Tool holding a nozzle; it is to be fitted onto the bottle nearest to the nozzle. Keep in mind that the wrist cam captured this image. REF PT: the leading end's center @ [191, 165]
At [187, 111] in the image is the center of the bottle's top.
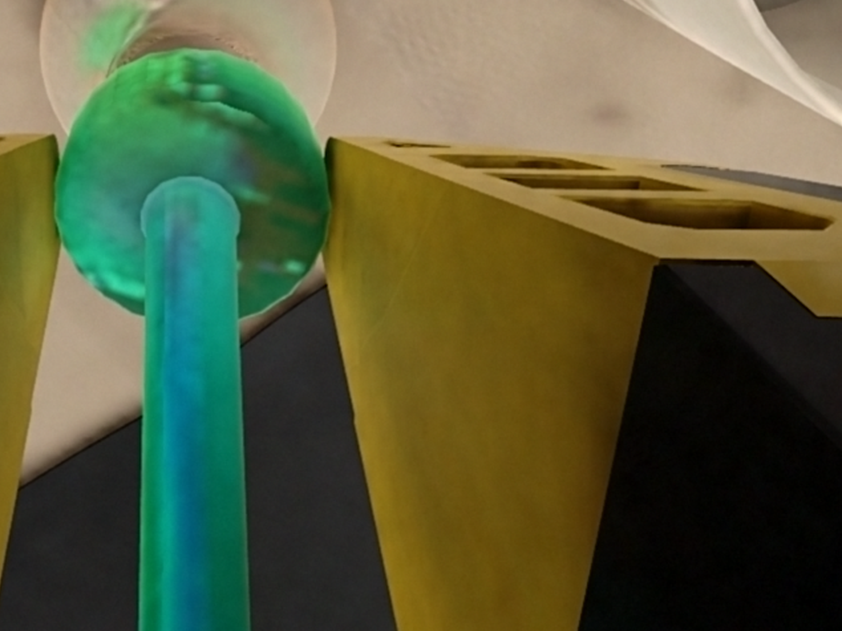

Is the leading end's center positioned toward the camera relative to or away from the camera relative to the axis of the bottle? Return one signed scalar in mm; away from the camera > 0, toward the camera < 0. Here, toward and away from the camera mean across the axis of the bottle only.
-0.1

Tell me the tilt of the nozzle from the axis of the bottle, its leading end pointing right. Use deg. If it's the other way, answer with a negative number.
1

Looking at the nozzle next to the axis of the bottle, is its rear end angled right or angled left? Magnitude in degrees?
1° left

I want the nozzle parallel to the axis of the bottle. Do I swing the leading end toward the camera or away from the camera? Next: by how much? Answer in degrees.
8° away

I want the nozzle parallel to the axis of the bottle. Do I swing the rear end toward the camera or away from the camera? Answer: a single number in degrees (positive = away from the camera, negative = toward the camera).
-8

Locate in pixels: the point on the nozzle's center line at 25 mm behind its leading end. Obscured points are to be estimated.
[188, 287]

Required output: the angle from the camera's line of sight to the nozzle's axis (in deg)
28

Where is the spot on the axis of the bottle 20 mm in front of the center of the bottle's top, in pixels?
[188, 152]

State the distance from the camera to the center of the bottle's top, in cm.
13.0 cm

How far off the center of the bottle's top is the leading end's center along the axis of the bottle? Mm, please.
25.2 mm

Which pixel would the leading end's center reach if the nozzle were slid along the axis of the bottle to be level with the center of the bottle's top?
[189, 110]

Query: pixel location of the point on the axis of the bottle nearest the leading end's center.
[189, 166]
